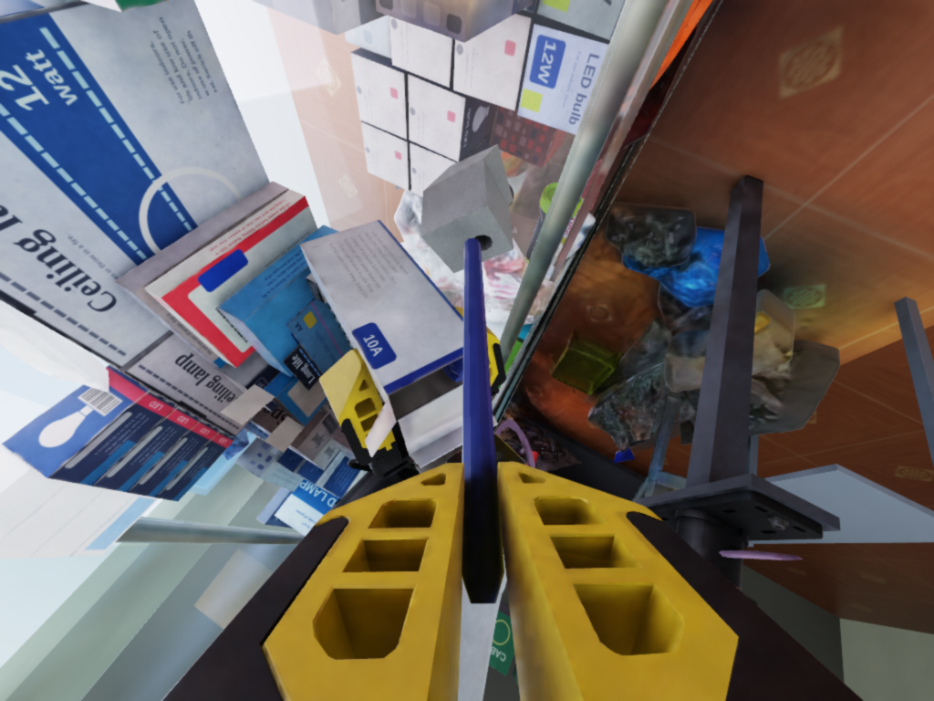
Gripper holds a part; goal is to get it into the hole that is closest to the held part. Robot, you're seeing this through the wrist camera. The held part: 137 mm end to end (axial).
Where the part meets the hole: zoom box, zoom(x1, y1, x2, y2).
zoom(410, 160, 560, 310)
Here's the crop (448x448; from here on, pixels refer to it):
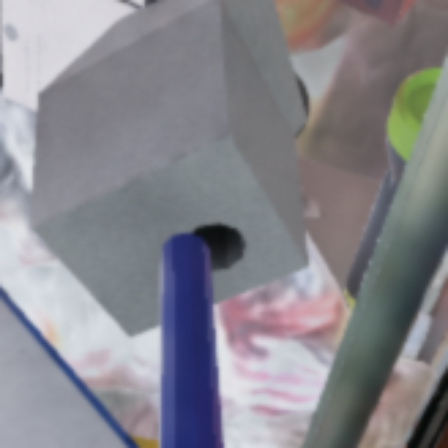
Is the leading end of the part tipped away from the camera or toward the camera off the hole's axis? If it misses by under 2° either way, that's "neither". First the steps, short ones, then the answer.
If it were straight, the part would be seen about 45° from end-on
It's seen about 36° from end-on
Its back end leans 45 - 36 = 9° toward the camera, so its leading end points away from the camera
Answer: Away
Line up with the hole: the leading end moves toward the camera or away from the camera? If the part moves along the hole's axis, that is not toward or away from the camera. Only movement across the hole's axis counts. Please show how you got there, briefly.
Leading end at [185, 253], hole at [213, 248]
Gap along the axis ≈ 11.4 mm
Pushed straight in, it lands at [183, 203]
Its miss has a component of 46.6 px toward the camera
Scale that way ≈ 4.5 px/mm
Offset = 46.6 / 4.5 = 10.4 mm
Answer: Away
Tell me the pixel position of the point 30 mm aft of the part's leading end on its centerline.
[189, 382]
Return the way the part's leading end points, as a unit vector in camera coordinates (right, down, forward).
[-0.01, -0.80, 0.60]
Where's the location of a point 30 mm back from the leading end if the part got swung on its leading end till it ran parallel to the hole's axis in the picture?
[190, 403]
